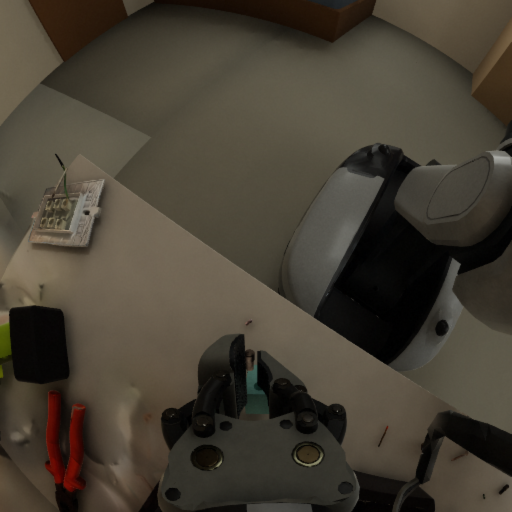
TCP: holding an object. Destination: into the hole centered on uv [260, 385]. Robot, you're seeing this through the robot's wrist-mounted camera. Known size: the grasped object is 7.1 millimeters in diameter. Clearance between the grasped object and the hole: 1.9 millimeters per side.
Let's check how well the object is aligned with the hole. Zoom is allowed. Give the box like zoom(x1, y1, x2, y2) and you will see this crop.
zoom(200, 320, 300, 420)
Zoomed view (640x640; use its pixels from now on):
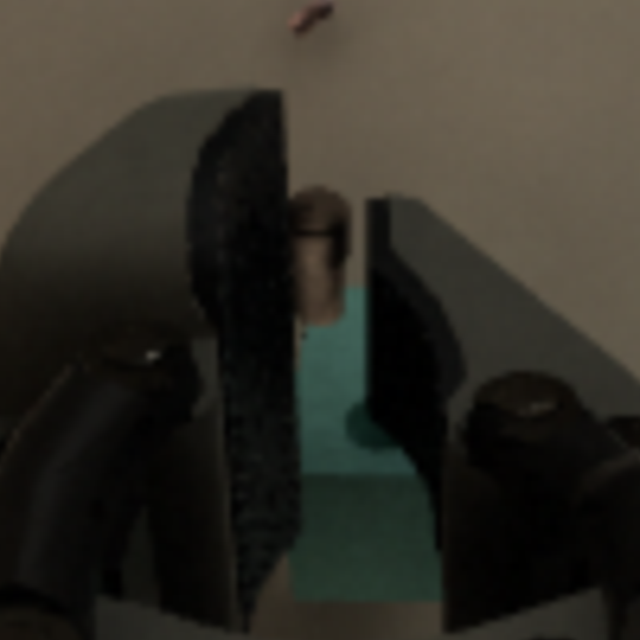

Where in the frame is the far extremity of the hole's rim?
(385, 392)

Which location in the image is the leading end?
(319, 315)

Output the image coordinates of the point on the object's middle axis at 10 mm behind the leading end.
(317, 246)

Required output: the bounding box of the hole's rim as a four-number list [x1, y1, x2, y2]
[343, 393, 434, 452]

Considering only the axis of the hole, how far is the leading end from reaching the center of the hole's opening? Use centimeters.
1.76 cm

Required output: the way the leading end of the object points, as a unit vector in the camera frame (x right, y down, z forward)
[0.01, 0.97, 0.25]

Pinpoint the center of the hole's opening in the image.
(389, 422)

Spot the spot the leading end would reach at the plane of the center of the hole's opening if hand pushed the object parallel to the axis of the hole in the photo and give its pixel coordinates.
(330, 425)
